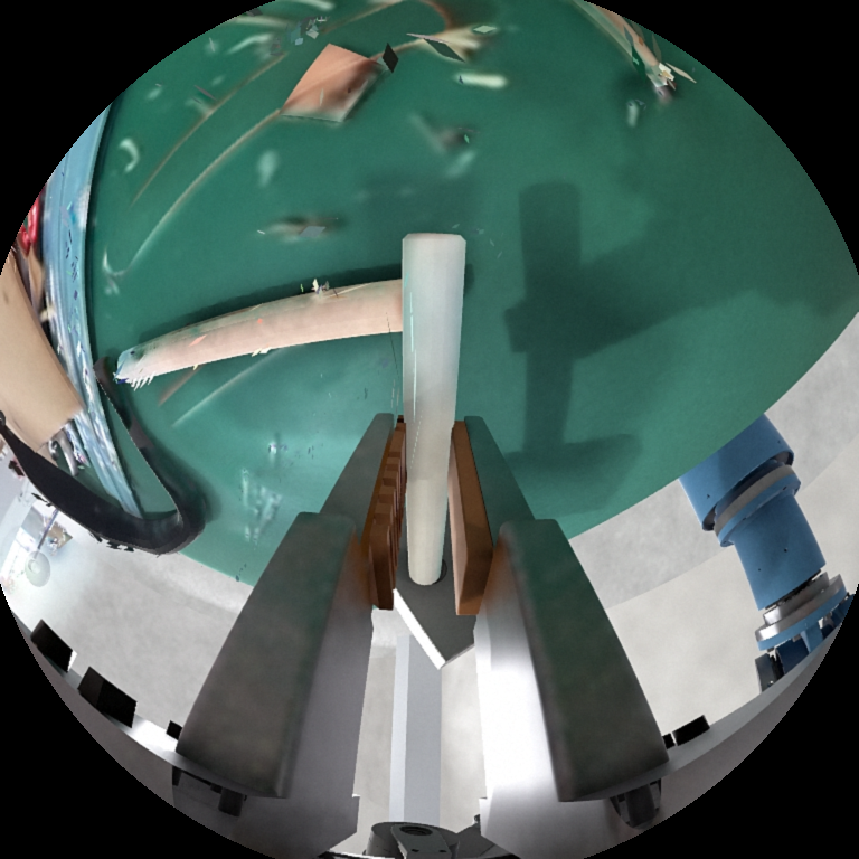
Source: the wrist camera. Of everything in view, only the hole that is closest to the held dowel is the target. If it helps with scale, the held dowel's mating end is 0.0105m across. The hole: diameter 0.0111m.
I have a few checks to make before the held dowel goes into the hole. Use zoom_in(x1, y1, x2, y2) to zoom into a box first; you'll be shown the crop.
zoom_in(340, 500, 470, 630)
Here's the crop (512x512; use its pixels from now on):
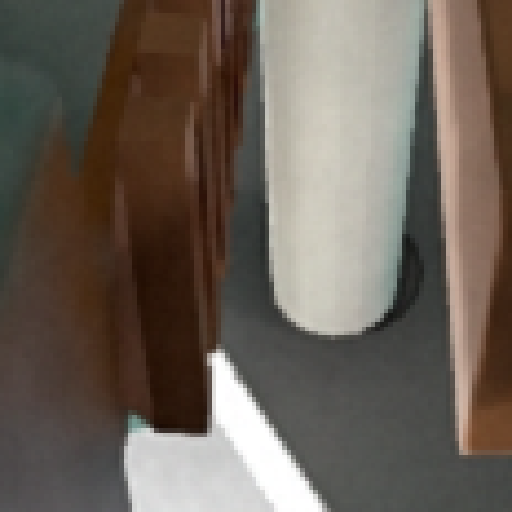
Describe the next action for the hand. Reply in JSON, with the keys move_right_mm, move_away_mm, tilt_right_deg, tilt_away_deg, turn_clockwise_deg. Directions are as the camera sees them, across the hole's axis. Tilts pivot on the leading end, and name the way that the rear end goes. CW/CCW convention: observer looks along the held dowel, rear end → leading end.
{"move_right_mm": 1.6, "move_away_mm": 2.5, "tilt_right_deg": 0, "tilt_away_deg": -9, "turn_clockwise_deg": 0}
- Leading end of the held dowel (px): (334, 289)
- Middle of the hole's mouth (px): (353, 270)
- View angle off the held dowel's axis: 30°
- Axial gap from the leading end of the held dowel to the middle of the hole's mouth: 1.5 mm
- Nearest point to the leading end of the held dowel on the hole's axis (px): (354, 264)
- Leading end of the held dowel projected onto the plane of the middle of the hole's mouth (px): (334, 295)
